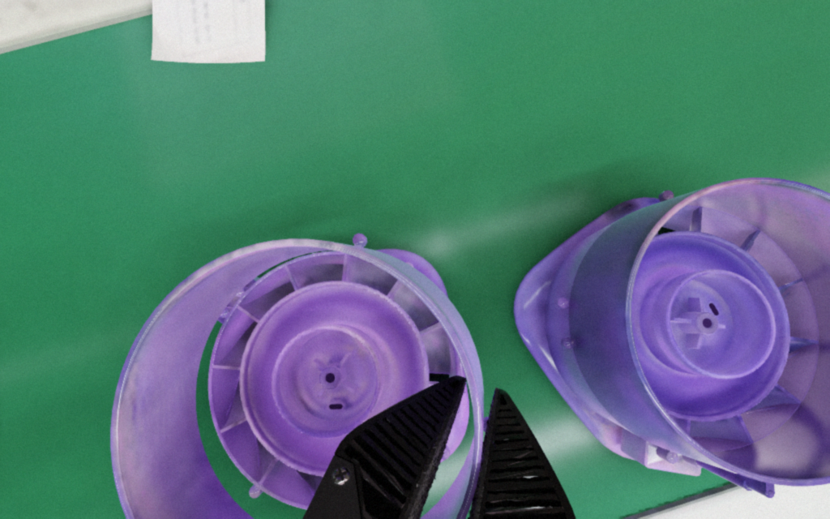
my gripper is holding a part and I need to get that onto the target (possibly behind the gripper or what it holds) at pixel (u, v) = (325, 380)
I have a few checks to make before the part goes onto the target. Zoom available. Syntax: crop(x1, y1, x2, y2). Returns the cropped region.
crop(150, 29, 640, 519)
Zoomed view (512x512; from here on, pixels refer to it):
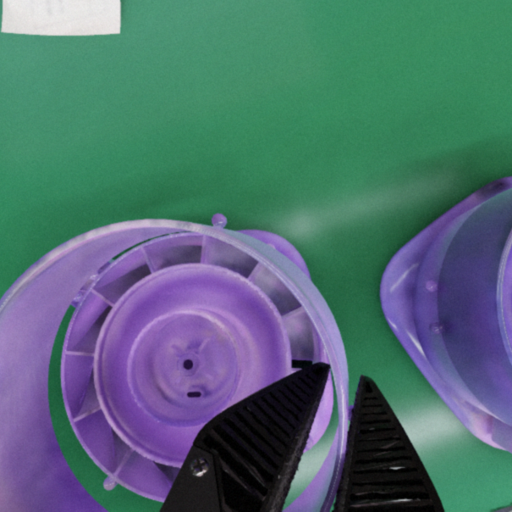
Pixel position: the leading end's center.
[191, 380]
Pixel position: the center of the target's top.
[183, 367]
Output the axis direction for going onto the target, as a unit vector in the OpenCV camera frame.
[0.01, 0.15, 0.99]
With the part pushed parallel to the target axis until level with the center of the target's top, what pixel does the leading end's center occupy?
[197, 375]
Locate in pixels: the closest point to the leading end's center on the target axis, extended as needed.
[177, 371]
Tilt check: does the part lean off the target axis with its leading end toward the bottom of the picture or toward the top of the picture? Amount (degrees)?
3° up
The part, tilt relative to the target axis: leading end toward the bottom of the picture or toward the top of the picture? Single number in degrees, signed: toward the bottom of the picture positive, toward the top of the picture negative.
-3
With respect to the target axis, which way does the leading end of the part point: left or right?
Right
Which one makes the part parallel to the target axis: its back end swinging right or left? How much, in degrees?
4° right
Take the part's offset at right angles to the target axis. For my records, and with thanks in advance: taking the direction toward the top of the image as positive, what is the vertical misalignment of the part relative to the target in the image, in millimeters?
-3.3 mm
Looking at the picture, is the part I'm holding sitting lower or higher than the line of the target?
lower
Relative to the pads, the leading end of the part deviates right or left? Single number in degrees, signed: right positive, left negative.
-9
